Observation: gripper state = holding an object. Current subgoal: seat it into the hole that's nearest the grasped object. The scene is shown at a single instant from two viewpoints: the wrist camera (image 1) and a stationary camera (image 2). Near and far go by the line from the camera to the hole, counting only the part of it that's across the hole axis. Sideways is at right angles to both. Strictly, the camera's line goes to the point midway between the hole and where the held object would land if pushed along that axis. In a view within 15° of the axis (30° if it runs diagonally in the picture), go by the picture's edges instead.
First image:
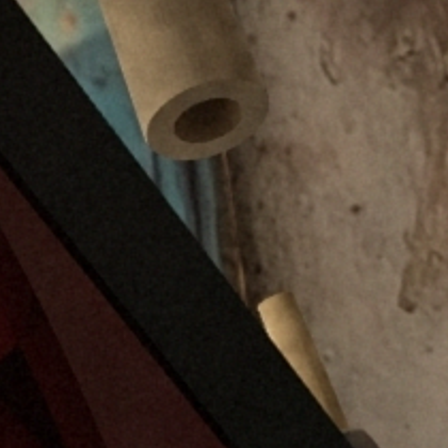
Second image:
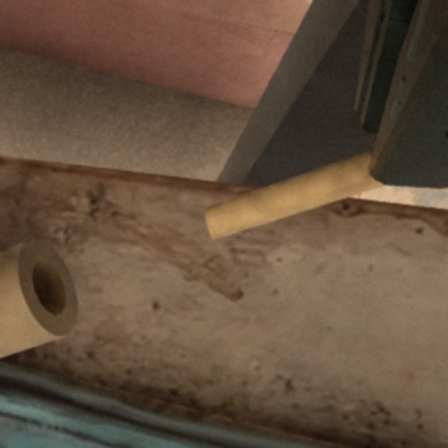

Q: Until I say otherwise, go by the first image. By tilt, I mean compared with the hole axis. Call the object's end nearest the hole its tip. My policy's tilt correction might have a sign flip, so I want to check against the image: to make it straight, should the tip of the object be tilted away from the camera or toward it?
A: The tip should be tilted away from the camera.
